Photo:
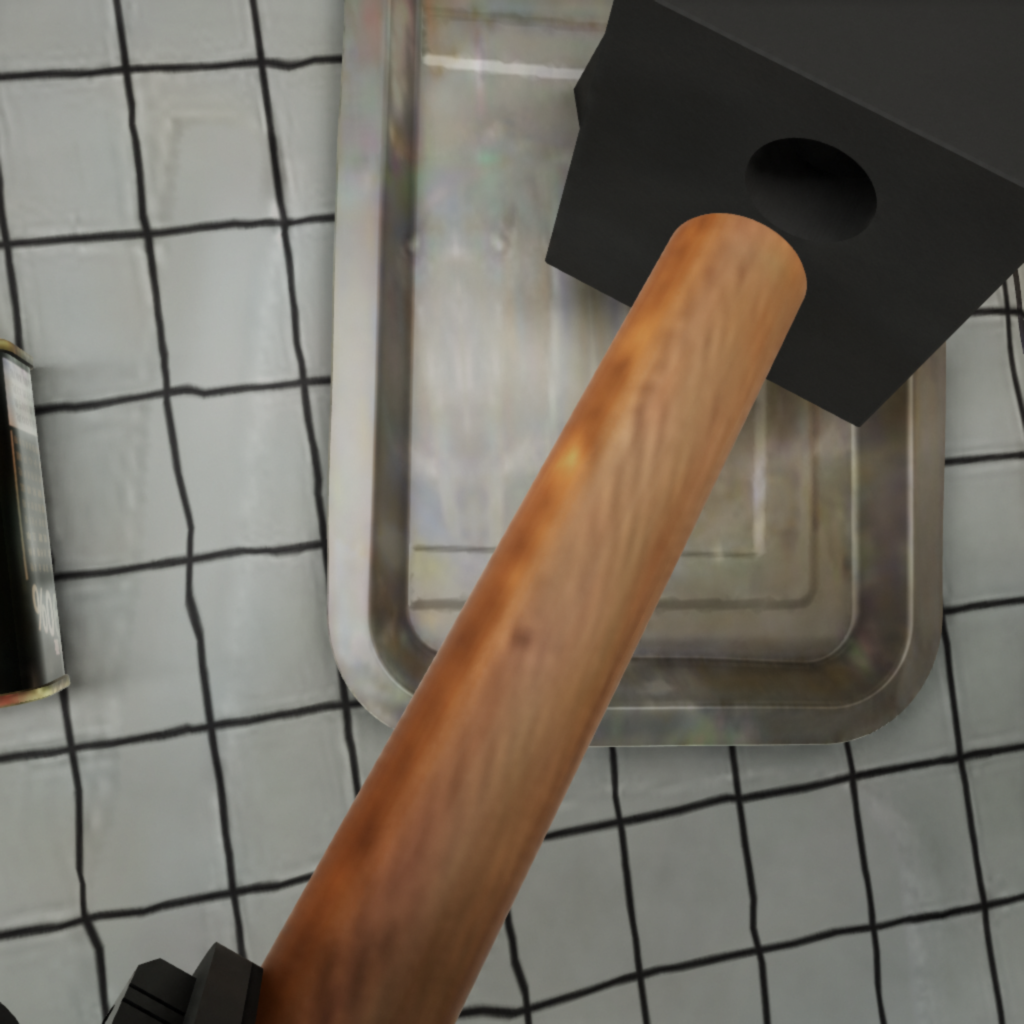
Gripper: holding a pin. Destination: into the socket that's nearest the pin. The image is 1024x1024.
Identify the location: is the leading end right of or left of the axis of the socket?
Left
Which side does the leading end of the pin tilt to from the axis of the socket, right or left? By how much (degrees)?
Left, 0.7 degrees
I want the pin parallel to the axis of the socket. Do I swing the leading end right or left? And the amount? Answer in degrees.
Right, 0.7 degrees
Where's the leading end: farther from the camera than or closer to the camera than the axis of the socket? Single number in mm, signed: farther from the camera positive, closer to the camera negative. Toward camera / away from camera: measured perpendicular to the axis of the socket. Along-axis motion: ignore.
-13
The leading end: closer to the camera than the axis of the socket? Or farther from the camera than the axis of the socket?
Closer
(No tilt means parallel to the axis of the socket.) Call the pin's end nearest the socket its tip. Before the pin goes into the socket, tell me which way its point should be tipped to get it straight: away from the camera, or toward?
Toward
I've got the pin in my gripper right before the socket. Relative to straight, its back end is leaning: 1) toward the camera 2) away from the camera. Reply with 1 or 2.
1
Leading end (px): (738, 266)
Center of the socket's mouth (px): (809, 192)
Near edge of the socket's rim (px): (834, 147)
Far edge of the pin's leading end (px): (716, 308)
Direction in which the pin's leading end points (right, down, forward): [0.45, -0.79, 0.42]
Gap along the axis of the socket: 34 mm
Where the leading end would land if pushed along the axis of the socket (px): (807, 137)
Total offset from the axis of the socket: 14 mm
